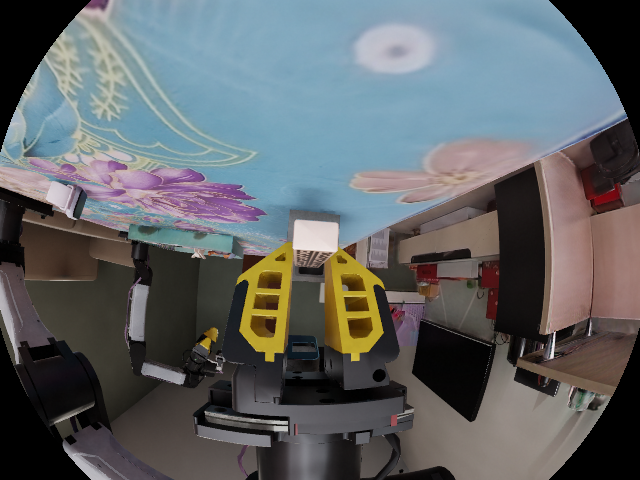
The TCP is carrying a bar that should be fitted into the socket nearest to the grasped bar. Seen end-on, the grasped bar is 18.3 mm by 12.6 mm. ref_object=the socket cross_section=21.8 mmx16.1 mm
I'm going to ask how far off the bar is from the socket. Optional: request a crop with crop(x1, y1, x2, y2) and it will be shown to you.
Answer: crop(260, 210, 360, 310)
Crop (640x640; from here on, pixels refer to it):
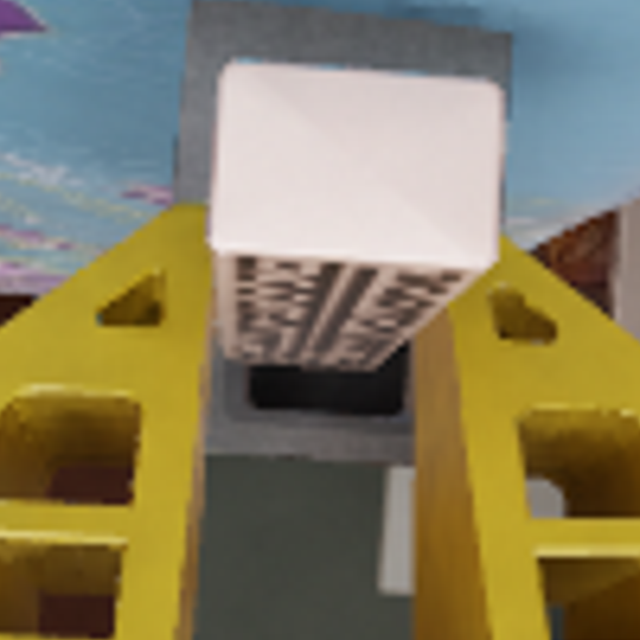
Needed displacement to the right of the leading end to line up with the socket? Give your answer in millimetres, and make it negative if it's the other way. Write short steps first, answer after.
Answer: Leading end at (301, 312), socket at (337, 348)
Gap along the axis ≈ 5.2 mm
Pushed straight in, it lands at (301, 314)
Its miss has a component of 36.3 px to the left
Scale that way ≈ 8.36 px/mm
Offset = 36.3 / 8.36 = 4.3 mm
=> 4.3
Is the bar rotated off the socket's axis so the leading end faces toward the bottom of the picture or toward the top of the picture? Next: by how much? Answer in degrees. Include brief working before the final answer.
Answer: Leading end at (301, 312)
50 mm back along its center line: (326, 241)
If it were straight, that would be at (307, 279)
The difference has a component of 37.9 px toward the top of the picture
At about 12.11 px/mm, that's 37.9 / 12.11 = 3.1 mm
Its tail end leans asin(3.1 / 50) = 4° that way, so its leading end points toward the bottom of the picture
=> Down, 4 degrees
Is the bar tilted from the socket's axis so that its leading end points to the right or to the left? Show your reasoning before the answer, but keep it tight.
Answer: Leading end at (301, 312)
50 mm back along its center line: (326, 241)
If it were straight, that would be at (307, 279)
The difference has a component of 19.7 px to the right
At about 12.16 px/mm, that's 19.7 / 12.16 = 1.6 mm
Its tail end leans asin(1.6 / 50) = 2° that way, so its leading end points to the left
=> Left
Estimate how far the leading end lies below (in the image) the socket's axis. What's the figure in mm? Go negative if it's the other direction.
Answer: -4.0
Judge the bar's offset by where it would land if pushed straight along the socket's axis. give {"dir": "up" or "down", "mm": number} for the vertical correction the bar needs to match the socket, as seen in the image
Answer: {"dir": "down", "mm": 4.0}
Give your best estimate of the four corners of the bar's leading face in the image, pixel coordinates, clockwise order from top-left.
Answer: (229, 254), (380, 264), (374, 370), (221, 360)
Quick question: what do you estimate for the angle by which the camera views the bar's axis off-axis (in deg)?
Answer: 7 degrees
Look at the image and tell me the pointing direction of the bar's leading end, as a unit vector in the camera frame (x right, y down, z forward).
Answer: [-0.10, 0.20, 0.98]
